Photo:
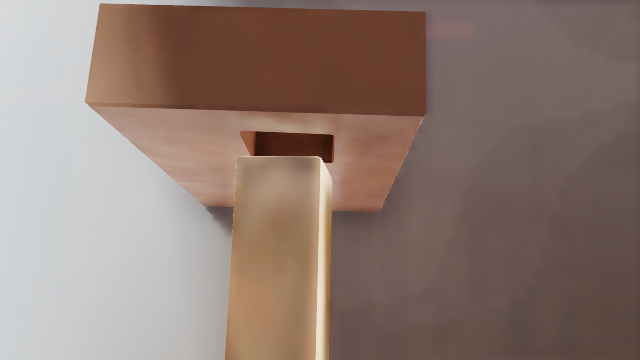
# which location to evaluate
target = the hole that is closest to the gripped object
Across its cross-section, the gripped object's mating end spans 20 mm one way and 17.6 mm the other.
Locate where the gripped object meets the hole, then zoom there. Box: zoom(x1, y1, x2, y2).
zoom(120, 20, 460, 360)
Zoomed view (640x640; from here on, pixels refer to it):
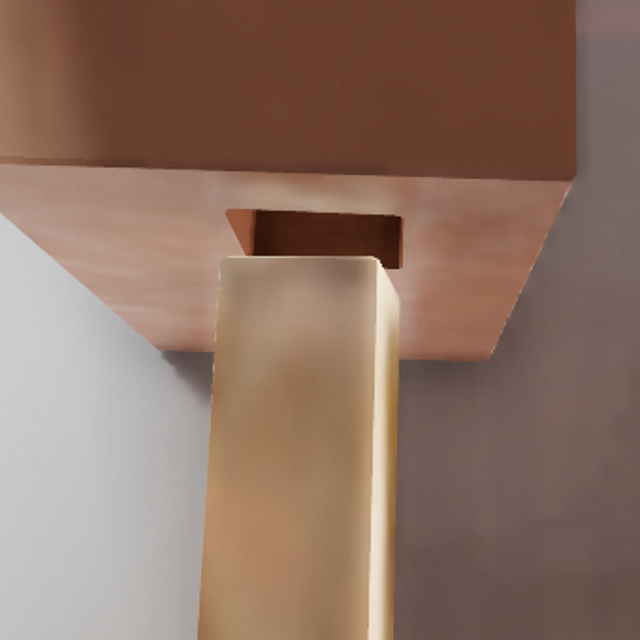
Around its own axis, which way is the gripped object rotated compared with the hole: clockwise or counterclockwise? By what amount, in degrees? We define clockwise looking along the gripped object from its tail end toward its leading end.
counterclockwise, 7°
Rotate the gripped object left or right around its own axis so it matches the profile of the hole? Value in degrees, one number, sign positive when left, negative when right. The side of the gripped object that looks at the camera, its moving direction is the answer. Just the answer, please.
-7
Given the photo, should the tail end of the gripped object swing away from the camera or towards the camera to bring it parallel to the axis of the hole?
towards
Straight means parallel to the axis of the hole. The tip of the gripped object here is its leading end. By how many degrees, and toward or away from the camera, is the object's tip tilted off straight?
2 degrees, toward the camera.
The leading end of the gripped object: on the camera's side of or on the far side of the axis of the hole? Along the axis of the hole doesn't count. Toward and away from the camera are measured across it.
far side
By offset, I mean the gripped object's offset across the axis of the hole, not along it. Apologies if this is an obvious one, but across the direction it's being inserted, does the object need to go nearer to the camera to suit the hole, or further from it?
nearer
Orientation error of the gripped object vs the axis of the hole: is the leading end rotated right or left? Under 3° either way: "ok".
ok
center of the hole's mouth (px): (320, 241)
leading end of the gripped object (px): (315, 274)
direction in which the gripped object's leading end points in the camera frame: [0.03, -0.98, 0.20]
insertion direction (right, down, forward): [0.04, -0.97, 0.24]
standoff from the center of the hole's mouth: 3.3 mm
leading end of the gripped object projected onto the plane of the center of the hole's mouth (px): (317, 247)
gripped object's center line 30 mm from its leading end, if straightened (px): (300, 542)
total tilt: 2°
